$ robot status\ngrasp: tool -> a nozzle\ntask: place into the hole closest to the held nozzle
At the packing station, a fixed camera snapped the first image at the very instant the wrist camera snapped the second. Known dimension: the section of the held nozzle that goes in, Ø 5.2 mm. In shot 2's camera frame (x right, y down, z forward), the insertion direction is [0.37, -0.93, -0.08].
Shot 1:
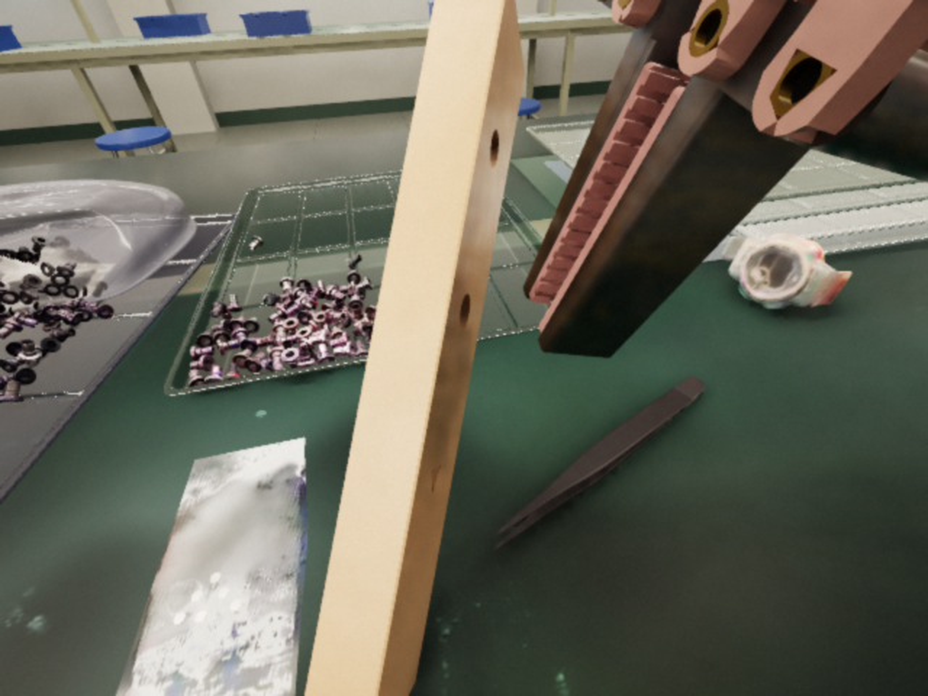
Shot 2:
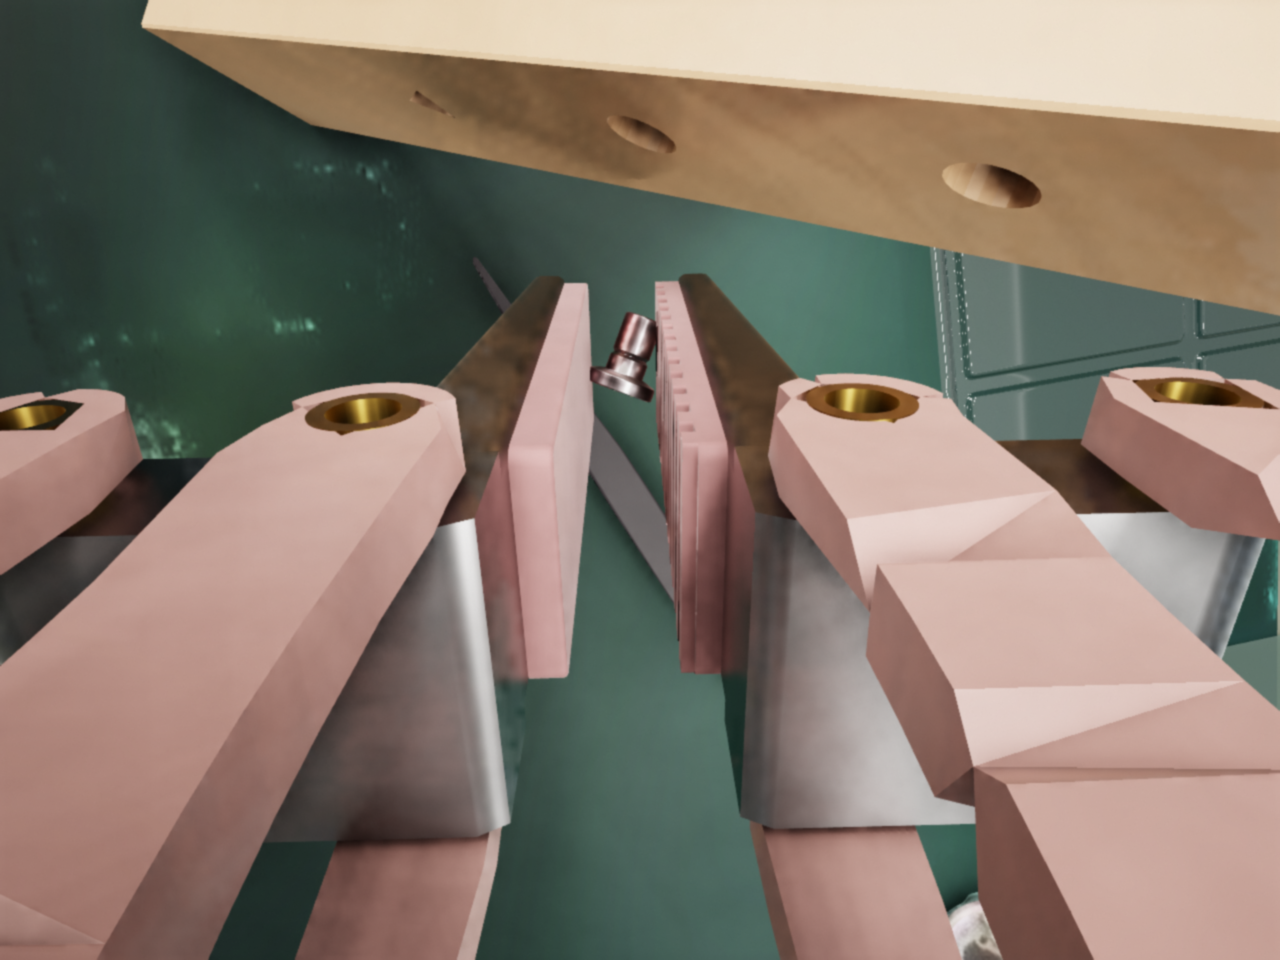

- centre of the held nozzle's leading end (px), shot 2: [644, 318]
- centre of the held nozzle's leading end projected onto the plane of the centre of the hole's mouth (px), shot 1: [474, 297]
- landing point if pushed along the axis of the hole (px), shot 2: [702, 167]
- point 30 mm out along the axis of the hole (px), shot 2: [556, 358]
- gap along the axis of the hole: 20.7 mm
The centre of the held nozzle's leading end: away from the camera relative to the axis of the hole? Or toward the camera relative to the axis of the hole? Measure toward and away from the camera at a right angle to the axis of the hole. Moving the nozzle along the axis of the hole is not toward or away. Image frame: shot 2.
away
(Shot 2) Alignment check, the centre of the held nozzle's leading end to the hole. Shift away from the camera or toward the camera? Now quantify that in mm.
toward, 2.5 mm
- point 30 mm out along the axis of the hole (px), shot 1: [581, 328]
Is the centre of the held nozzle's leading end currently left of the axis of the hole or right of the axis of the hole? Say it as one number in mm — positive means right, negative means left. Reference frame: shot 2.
8.8
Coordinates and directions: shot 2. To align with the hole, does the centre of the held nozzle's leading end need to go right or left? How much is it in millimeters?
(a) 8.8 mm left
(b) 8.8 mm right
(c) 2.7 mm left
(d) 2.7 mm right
a
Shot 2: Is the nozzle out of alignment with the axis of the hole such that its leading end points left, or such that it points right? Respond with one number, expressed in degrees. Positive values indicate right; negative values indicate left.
-1
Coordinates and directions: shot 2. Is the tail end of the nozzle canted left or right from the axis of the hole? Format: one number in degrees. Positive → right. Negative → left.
1
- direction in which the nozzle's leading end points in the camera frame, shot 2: [0.35, -0.93, -0.11]
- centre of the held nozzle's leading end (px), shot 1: [548, 307]
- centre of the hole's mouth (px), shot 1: [465, 311]
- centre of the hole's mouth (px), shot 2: [641, 134]
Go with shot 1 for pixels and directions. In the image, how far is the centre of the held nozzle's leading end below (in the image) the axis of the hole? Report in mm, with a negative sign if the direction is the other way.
-4.1
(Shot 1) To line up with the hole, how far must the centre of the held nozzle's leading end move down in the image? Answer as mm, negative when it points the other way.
4.1
